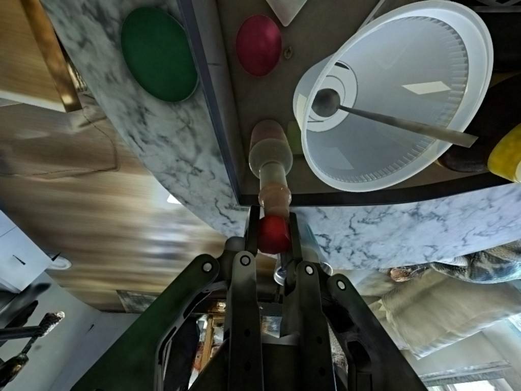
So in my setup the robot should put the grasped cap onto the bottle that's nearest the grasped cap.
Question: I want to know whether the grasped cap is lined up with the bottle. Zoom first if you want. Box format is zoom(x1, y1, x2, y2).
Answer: zoom(230, 180, 330, 280)
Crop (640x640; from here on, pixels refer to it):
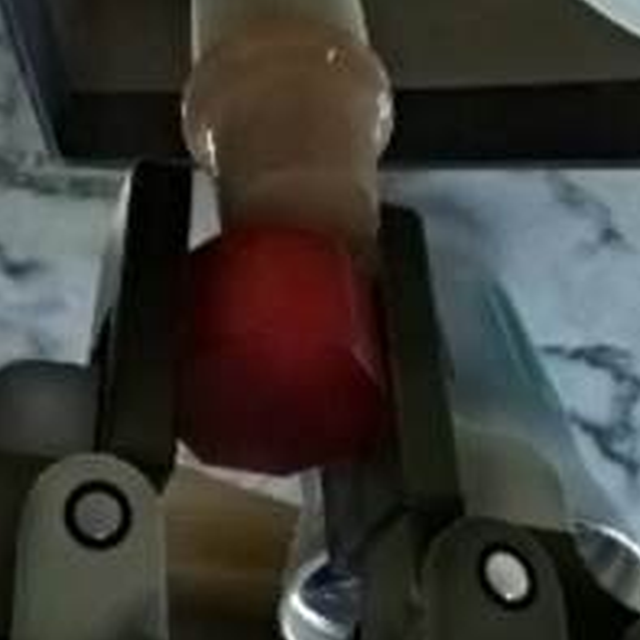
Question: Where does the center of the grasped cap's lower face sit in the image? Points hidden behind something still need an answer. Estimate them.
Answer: (266, 300)
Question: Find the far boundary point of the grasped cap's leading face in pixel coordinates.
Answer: (273, 368)
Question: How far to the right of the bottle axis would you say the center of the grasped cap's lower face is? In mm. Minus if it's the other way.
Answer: -4
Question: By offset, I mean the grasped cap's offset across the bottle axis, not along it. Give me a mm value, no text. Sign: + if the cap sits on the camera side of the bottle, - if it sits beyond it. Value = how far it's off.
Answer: -9
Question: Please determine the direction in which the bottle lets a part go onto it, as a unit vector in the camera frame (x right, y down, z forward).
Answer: [0.00, -0.61, 0.79]
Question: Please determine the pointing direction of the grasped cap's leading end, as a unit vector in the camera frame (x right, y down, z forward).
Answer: [0.00, -0.60, 0.80]
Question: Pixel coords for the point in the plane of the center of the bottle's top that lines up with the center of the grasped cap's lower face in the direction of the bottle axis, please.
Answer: (265, 285)
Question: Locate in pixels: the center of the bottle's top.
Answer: (299, 226)
